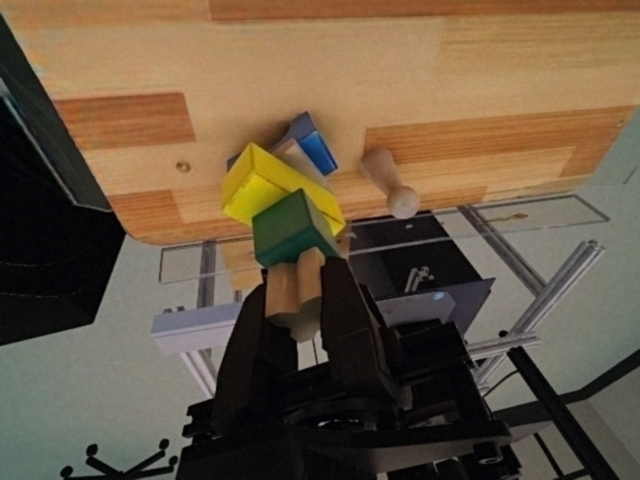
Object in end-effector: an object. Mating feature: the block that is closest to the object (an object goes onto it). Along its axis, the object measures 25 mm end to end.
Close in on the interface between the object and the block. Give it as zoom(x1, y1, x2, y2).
zoom(210, 170, 390, 350)
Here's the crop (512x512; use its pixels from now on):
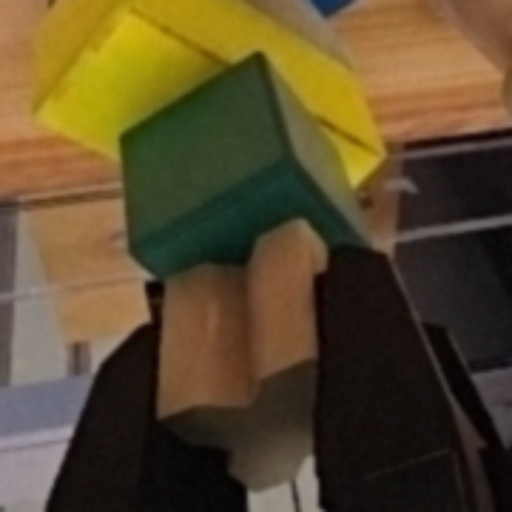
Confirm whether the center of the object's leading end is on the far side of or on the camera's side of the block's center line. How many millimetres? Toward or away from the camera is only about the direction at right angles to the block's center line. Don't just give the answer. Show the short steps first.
Leading end at (274, 292), block at (259, 261)
Gap along the axis ≈ 3.3 mm
Pushed straight on, it lands at (270, 277)
Its miss has a component of 18.0 px away from the camera
Scale that way ≈ 4.26 px/mm
Offset = 18.0 / 4.26 = 4.2 mm
Answer: 4.2 mm to the far side
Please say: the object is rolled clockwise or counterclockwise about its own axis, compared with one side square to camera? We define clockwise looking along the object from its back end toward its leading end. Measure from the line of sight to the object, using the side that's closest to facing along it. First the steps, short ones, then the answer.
Across its leading end, its midline runs from (209, 321) to (343, 262)
Square to the camera, that would run from (195, 296) to (353, 289)
So it's rolled about 31° counterclockwise
Answer: counterclockwise
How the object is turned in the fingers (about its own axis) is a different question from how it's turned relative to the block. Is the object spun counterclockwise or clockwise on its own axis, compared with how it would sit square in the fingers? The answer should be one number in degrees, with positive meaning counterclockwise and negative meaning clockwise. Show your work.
Across its leading end, its midline runs from (209, 321) to (343, 262)
Square in the fingers, that would run from (209, 321) to (343, 262)
So it's rolled about 0°
Answer: 0
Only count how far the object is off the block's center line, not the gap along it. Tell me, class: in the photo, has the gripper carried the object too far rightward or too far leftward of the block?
It has carried it too far rightward.
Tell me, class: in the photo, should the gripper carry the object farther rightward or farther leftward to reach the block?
It should carry it farther leftward.
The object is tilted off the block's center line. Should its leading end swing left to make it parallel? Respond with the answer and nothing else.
yes
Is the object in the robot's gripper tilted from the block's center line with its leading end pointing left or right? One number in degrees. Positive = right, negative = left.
8
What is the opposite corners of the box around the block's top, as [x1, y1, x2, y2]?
[124, 158, 382, 346]
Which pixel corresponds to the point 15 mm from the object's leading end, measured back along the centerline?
(277, 372)
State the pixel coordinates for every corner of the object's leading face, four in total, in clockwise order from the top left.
(162, 279), (301, 214), (380, 305), (251, 359)
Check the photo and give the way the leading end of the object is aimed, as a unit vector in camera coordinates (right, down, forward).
[-0.06, -0.69, 0.72]
